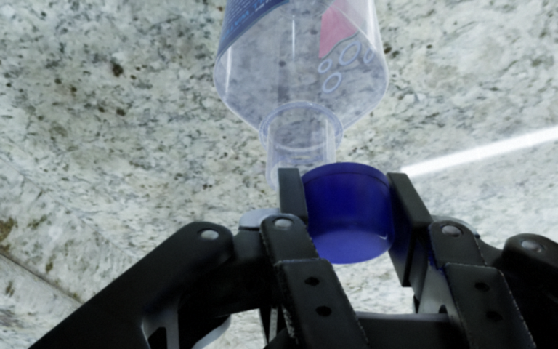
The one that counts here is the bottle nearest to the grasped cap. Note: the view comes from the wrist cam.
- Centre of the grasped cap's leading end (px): [341, 188]
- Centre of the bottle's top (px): [301, 176]
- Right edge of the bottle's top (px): [337, 175]
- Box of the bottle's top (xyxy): [265, 152, 337, 198]
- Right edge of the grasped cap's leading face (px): [388, 185]
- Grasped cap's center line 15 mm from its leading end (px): [344, 228]
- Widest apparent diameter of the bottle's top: 71 px
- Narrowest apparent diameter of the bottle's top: 47 px
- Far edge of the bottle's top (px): [303, 199]
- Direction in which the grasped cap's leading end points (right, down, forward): [0.00, -0.84, 0.55]
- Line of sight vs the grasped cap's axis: 59 degrees
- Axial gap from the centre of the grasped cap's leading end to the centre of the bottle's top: 0.8 cm
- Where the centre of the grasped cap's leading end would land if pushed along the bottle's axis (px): [340, 170]
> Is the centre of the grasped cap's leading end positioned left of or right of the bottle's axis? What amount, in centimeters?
1.4 cm right
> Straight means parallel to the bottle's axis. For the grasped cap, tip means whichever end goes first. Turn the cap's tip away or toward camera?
away
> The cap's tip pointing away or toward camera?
toward
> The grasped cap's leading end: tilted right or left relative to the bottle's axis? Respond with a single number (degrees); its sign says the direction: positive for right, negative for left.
-1
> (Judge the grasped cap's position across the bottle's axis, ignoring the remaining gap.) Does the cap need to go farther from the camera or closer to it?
Farther from the camera, by 2 mm.
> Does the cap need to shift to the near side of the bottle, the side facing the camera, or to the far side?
far
